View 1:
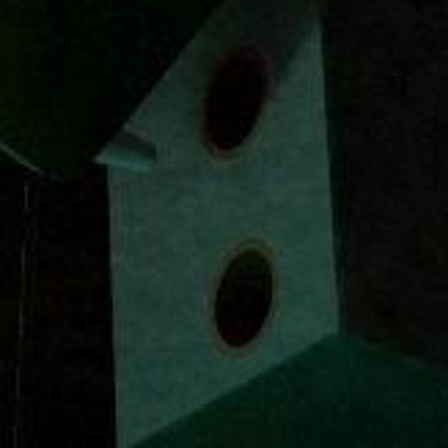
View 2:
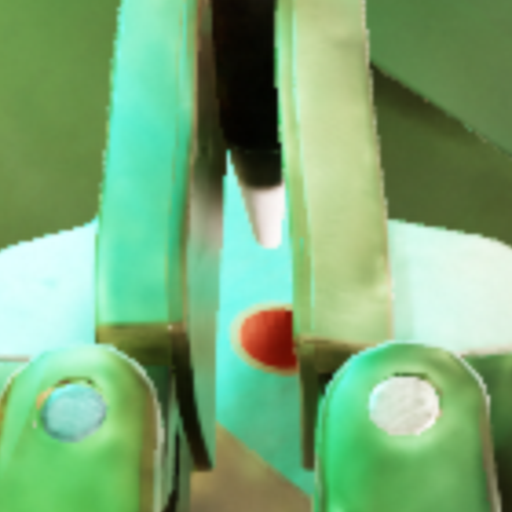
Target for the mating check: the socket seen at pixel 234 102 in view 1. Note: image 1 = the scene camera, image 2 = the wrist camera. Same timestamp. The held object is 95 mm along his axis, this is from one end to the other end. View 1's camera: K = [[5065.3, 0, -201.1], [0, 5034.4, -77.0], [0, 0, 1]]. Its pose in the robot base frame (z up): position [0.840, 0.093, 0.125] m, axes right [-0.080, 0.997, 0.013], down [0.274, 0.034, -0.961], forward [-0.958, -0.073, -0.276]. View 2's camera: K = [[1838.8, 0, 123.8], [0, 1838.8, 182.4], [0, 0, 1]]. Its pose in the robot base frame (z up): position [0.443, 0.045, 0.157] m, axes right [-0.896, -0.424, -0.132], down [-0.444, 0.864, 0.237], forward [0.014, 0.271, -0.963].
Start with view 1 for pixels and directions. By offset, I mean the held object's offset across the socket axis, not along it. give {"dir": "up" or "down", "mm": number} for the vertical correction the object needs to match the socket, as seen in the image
{"dir": "up", "mm": 6.9}
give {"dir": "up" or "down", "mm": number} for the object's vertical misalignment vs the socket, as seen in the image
{"dir": "down", "mm": 6.9}
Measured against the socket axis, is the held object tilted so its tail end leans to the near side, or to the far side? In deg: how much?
1° to the far side
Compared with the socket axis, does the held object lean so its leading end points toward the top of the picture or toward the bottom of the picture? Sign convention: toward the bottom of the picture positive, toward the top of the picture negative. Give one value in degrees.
-1
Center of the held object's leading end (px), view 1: (151, 156)
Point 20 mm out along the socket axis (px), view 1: (52, 28)
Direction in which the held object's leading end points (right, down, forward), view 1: [0.81, 0.32, 0.49]
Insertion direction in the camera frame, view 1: [0.80, 0.33, 0.50]
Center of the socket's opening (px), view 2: (280, 337)
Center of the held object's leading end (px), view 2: (267, 241)
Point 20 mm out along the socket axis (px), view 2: (261, 175)
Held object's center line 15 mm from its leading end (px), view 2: (254, 116)
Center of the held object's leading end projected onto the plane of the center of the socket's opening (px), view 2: (272, 288)
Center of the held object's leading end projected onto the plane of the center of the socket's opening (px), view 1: (205, 178)
